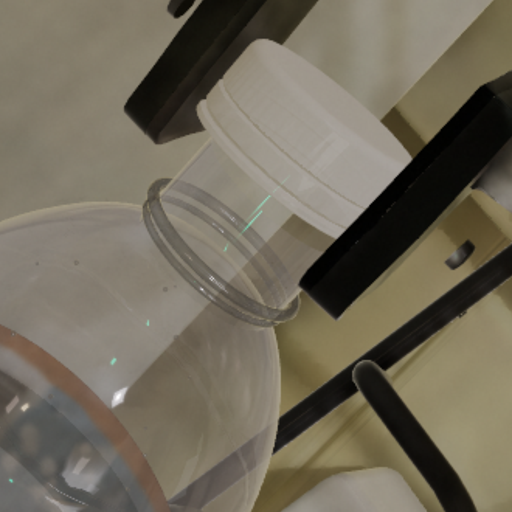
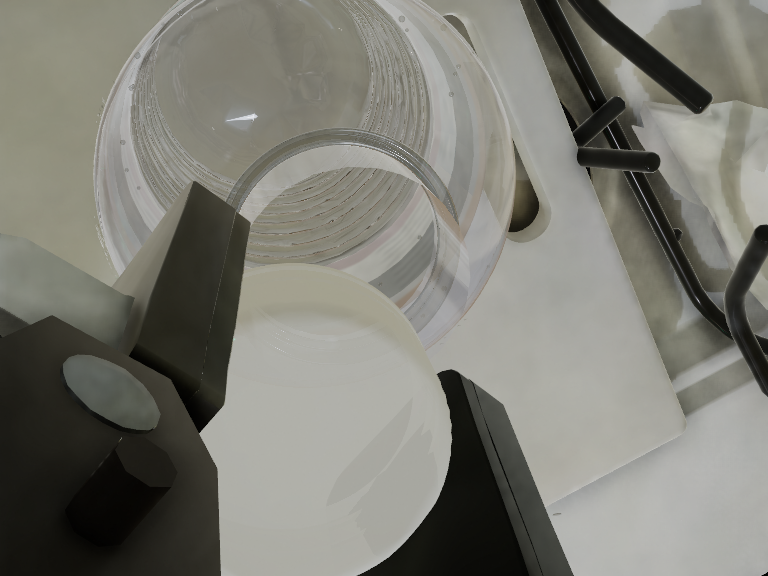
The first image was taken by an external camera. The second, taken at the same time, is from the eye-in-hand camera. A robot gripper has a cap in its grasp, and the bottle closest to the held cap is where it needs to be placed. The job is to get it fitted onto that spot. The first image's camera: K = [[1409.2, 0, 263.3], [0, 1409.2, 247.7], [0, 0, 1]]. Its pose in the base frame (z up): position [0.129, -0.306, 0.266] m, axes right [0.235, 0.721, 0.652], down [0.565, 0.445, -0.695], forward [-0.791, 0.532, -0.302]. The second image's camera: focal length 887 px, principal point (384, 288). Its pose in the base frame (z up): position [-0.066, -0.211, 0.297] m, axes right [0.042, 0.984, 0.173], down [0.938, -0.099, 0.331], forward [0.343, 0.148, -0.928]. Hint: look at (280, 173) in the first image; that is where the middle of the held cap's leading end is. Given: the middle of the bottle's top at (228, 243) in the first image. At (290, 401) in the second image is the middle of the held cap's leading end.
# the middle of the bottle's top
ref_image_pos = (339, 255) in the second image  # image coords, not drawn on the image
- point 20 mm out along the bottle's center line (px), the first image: (319, 144)
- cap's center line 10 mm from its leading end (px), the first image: (328, 116)
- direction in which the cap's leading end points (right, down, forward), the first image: [-0.63, 0.74, 0.25]
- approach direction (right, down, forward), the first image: [-0.65, 0.70, 0.30]
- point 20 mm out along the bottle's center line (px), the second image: (366, 319)
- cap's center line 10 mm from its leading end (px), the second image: (296, 445)
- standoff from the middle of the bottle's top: 16 mm
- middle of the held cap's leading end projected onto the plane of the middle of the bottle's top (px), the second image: (279, 339)
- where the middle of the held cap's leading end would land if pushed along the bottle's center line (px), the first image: (202, 257)
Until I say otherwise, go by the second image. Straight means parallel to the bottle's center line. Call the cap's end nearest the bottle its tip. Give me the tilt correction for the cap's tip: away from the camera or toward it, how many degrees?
Toward the camera, 4°
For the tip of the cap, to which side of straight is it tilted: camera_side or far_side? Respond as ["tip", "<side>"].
["tip", "far_side"]
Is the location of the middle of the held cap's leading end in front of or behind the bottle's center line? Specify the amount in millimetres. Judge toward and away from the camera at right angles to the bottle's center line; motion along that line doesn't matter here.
behind, 8 mm
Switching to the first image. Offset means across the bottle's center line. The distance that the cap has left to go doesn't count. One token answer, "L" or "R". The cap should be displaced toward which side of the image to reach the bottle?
R
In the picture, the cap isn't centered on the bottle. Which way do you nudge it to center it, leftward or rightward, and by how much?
Rightward, 1 mm
